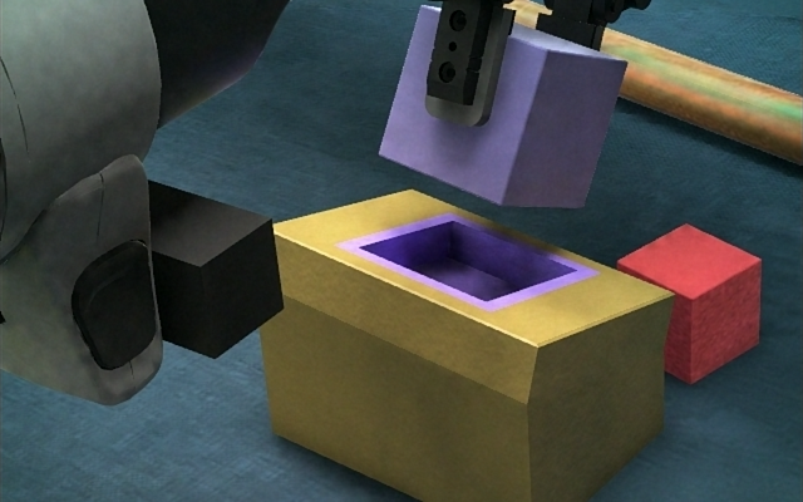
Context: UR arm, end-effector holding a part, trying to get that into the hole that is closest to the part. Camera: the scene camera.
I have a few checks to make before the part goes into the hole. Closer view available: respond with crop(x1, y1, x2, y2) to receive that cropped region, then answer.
crop(200, 0, 680, 480)
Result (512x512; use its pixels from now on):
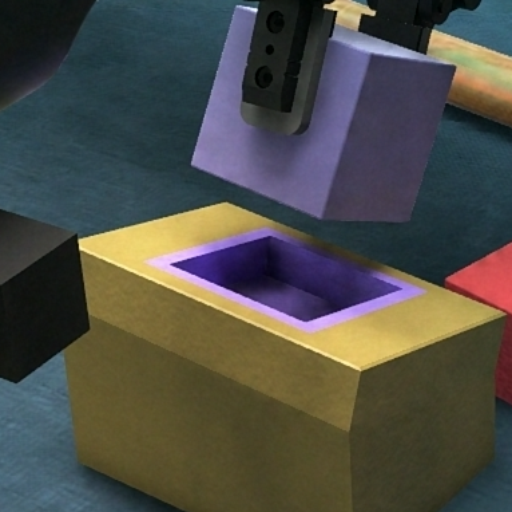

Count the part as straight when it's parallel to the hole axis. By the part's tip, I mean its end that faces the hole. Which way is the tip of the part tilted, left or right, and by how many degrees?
Left, 7 degrees
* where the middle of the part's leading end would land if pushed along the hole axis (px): (289, 256)
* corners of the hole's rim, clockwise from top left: (168, 264), (270, 235), (403, 288), (305, 322)
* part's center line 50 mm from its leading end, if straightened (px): (328, 35)

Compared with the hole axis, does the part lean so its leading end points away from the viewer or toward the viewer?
toward

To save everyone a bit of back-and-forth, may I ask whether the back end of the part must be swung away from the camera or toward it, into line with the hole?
Toward

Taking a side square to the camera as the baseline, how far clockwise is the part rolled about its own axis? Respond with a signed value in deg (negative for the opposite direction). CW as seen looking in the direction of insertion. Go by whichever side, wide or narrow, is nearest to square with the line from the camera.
+32

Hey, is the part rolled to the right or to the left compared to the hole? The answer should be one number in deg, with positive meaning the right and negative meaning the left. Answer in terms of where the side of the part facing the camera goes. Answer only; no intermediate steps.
-1
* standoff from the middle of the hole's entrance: 20 mm
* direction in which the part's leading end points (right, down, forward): [-0.27, 0.94, 0.20]
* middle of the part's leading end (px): (300, 194)
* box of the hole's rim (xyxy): [168, 235, 403, 322]
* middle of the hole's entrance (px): (287, 276)

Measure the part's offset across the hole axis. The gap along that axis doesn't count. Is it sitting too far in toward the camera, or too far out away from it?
Too far out away from it

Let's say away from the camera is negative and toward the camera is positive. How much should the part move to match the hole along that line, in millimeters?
+19 mm
